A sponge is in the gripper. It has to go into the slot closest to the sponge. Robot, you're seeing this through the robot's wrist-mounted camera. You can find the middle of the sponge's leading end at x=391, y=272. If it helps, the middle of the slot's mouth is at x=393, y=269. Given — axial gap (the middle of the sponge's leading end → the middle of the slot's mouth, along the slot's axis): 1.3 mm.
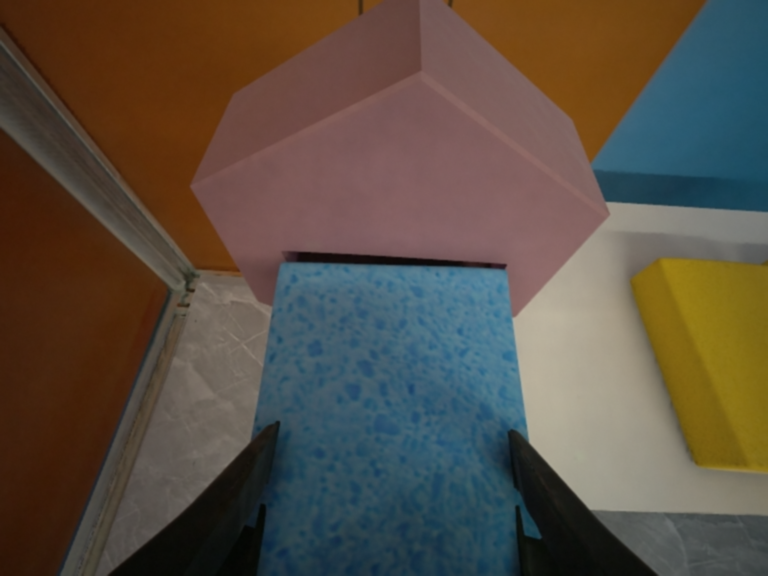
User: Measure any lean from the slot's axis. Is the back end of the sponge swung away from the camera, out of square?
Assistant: Yes
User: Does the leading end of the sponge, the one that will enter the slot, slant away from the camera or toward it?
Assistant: toward
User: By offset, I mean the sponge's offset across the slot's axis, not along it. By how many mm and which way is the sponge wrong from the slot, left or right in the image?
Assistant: 1 mm left
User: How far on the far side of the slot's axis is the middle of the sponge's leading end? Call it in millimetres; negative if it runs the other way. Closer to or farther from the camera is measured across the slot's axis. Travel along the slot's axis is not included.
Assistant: 0
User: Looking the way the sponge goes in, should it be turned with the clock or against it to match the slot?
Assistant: With it
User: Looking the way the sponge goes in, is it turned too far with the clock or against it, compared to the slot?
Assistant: Against it
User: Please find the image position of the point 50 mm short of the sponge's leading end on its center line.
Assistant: x=387, y=425
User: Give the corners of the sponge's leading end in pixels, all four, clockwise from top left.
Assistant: x=281, y=260, x=505, y=265, x=493, y=283, x=292, y=279
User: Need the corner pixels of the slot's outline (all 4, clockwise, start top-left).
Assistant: x=282, y=249, x=509, y=263, x=493, y=287, x=291, y=274
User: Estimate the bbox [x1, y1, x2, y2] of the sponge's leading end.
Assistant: [281, 260, 505, 283]
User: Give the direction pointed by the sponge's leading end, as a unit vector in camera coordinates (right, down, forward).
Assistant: [0.03, -0.91, 0.41]
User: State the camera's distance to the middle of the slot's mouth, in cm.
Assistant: 11.8 cm
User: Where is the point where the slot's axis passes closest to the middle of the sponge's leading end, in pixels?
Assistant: x=393, y=272
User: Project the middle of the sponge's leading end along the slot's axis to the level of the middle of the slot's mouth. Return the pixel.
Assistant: x=391, y=269
